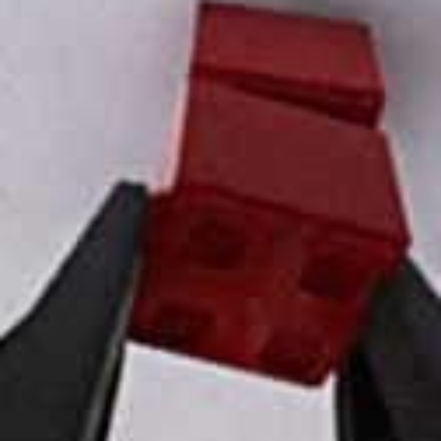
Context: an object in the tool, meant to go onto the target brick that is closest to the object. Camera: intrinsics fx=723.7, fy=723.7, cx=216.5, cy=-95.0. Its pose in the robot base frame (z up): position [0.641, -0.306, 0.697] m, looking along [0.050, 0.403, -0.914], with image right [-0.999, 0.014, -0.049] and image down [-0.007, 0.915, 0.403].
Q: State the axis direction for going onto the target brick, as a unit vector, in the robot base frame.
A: [0.00, 0.00, -1.00]
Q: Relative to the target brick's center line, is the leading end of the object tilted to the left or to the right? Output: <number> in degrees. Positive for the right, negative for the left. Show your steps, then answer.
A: Leading end at (256, 179)
20 mm back along its center line: (256, 295)
If it were straight, that would be at (256, 294)
The difference has a component of 0.1 px to the left
At about 7.72 px/mm, that's 0.1 / 7.72 = 0.0 mm
Its back end leans asin(0.0 / 20) = 0° that way
Final answer: 0
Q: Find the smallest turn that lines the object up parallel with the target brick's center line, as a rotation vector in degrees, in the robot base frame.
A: [0, 0, 0]
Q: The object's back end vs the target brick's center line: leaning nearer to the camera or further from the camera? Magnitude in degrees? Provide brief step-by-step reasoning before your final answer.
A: If it were straight, the object would be seen about 44° from end-on
It's seen about 45° from end-on
Its back end leans 45 - 44 = 1° further from the camera, so its leading end points nearer to the camera
Final answer: 1 degree further
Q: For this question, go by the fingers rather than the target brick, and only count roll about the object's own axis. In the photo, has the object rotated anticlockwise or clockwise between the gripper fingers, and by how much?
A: It has rotated 9° clockwise between the fingers.
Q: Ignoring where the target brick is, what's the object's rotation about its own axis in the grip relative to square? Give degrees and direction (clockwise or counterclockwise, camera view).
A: 9° clockwise
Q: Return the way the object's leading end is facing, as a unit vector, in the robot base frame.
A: [0.00, -0.01, -1.00]
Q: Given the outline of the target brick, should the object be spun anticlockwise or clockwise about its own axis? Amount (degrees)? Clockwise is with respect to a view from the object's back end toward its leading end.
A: 9 degrees anticlockwise
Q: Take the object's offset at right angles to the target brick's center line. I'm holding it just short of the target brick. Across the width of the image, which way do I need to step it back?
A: To the right.
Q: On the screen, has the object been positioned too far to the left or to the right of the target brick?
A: It has been positioned too far to the left.
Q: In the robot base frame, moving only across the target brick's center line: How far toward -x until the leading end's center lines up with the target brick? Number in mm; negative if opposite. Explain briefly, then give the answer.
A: Move to the right ≈ 2.4 mm, along [-1.00, -0.02, 0.00]
Move further from the camera ≈ 0.0 mm, along [-0.02, 1.00, 0.00]
x: 2.4 × -1.0 + 0.0 × -0.02 = -2.4 mm
Final answer: 2.4
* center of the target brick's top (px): (271, 163)
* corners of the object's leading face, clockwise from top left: (189, 74), (389, 133), (314, 270), (134, 221)
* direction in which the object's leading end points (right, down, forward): [0.05, -0.41, 0.91]
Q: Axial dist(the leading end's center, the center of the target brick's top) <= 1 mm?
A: no
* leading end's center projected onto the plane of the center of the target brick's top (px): (256, 163)
